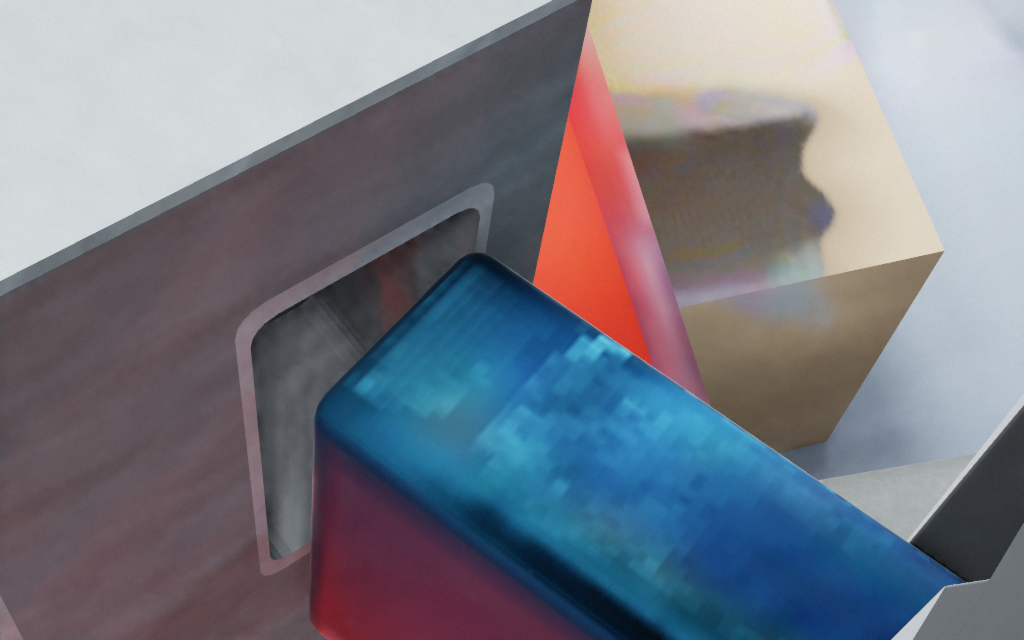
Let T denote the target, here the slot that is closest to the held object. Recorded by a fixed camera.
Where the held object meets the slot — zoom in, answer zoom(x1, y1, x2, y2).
zoom(70, 20, 690, 640)
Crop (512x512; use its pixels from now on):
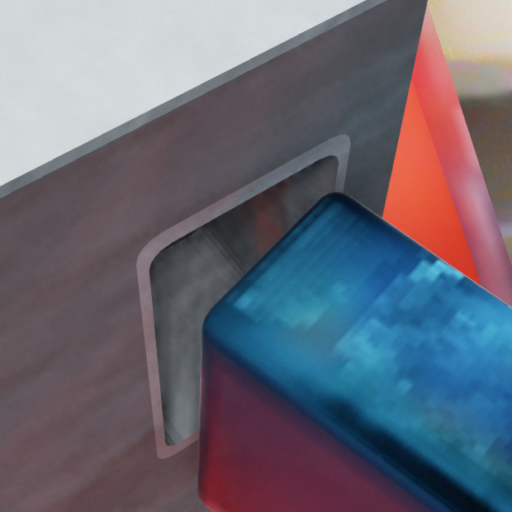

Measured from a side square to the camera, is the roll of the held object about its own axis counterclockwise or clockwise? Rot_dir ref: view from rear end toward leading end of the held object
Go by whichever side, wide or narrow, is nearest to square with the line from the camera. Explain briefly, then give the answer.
Across its leading end, its midline runs from [192, 417] to [309, 292]
Square to the camera, that would run from [197, 427] to [308, 279]
So it's rolled about 23° clockwise
Final answer: clockwise

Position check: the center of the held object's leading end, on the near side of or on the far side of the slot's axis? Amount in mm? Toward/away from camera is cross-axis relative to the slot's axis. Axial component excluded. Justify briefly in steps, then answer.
Leading end at [253, 352], slot at [243, 316]
Gap along the axis ≈ 5.8 mm
Pushed straight in, it lands at [234, 328]
Its miss has a component of 3.7 px to the far side
Scale that way ≈ 2.17 px/mm
Offset = 3.7 / 2.17 = 1.7 mm
Final answer: 1.7 mm to the far side

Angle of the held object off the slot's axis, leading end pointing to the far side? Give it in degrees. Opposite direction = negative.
-6

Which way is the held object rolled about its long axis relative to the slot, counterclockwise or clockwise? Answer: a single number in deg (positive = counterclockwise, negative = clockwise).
-1

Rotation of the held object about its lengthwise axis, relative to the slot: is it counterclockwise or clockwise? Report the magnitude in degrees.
1 degree clockwise

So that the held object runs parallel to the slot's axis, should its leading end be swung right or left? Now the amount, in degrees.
14 degrees right

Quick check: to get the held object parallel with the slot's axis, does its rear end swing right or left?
left

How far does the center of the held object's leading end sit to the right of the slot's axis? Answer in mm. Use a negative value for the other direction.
-2.5

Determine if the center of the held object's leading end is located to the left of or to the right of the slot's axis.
left
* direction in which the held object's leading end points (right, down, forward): [-0.80, -0.56, 0.23]
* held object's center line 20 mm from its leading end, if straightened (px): [322, 439]
